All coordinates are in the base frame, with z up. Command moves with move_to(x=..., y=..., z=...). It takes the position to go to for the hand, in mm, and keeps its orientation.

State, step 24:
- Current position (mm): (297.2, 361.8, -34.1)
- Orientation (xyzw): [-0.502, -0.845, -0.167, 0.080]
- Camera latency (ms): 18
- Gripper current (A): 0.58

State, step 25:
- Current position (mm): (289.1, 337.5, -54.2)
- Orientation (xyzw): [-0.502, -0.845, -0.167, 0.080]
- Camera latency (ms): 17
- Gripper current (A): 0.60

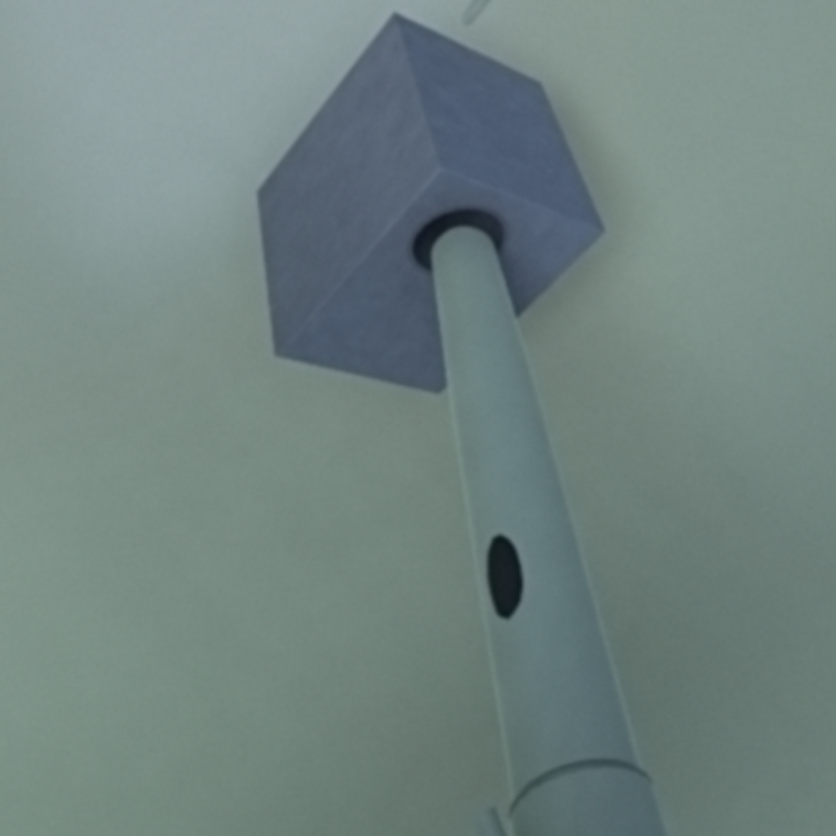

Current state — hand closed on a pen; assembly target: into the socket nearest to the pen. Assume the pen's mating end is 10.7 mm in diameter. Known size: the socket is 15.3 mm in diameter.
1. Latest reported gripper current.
0.60 A
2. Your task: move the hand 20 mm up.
move_to(x=289.1, y=337.5, z=-34.2)
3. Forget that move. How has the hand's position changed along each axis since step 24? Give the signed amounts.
(-8.1, -24.3, -20.1)
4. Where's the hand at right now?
(289.1, 337.5, -54.2)
